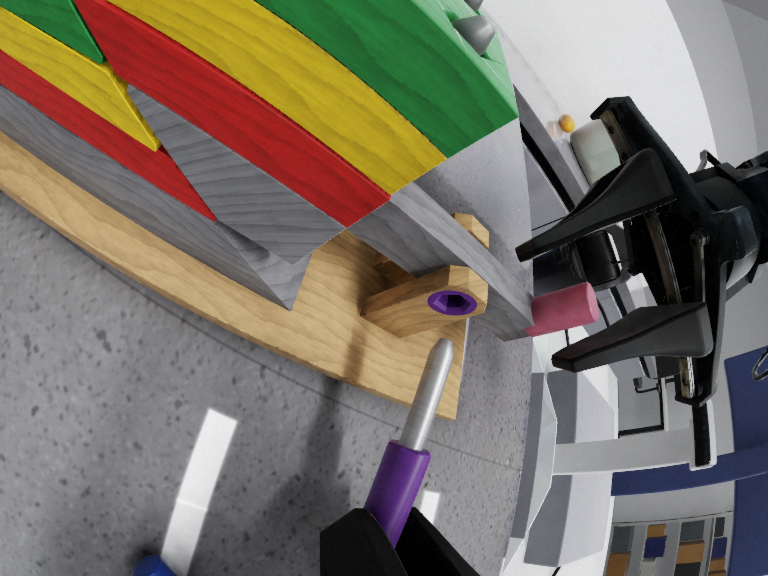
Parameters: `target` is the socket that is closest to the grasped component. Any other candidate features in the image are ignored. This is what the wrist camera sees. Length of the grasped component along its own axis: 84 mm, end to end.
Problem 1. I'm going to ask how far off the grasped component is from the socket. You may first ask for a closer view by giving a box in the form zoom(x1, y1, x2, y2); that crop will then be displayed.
zoom(340, 290, 520, 470)
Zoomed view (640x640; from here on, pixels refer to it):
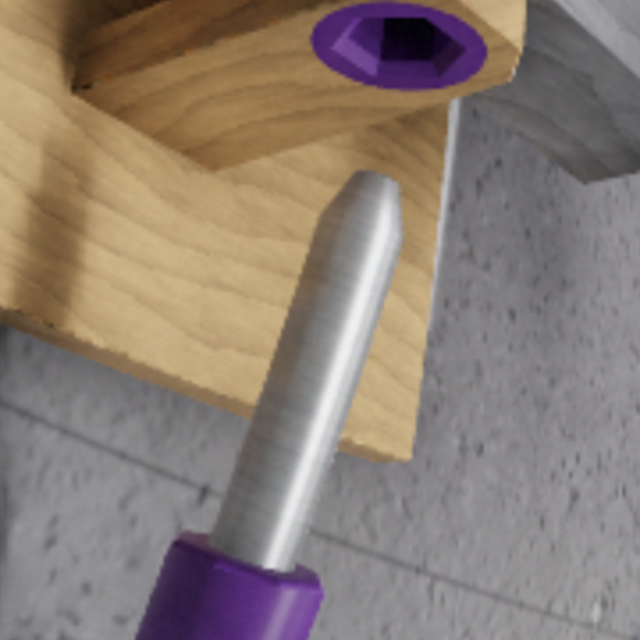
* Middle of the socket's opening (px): x=398, y=46
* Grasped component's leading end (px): x=377, y=175
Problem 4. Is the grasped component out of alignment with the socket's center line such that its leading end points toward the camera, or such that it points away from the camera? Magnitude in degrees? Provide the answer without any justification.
Toward, 13°
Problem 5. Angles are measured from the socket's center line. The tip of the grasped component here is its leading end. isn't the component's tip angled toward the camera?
yes
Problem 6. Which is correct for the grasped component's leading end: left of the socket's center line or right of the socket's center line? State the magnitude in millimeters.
Left, 0.5 mm
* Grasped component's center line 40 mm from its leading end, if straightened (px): x=309, y=622
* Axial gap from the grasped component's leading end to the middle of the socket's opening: 13.4 mm
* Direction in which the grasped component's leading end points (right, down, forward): [0.33, -0.91, 0.26]
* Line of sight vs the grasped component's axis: 80°
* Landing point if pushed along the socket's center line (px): x=393, y=47
